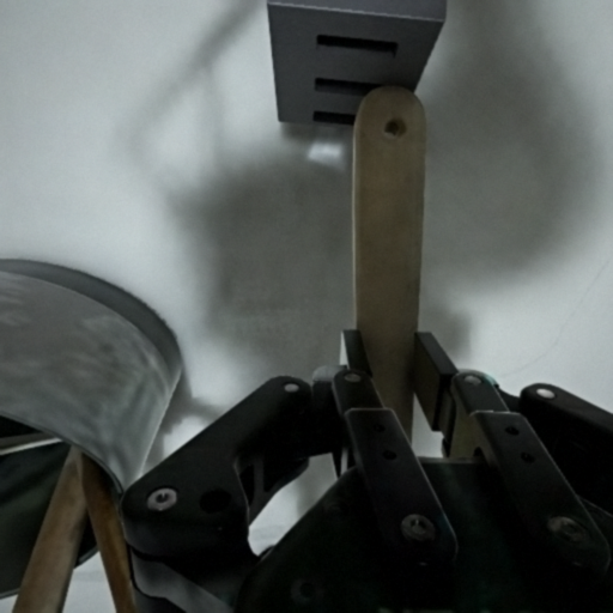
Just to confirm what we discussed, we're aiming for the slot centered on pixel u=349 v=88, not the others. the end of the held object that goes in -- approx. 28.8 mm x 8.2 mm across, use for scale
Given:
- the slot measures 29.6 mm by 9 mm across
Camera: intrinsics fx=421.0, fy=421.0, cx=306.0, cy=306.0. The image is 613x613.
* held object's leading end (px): (390, 90)
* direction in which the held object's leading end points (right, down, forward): [0.03, -1.00, 0.05]
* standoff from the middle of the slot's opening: 1 mm
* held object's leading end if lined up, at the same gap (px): (348, 90)
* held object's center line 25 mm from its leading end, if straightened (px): (385, 147)
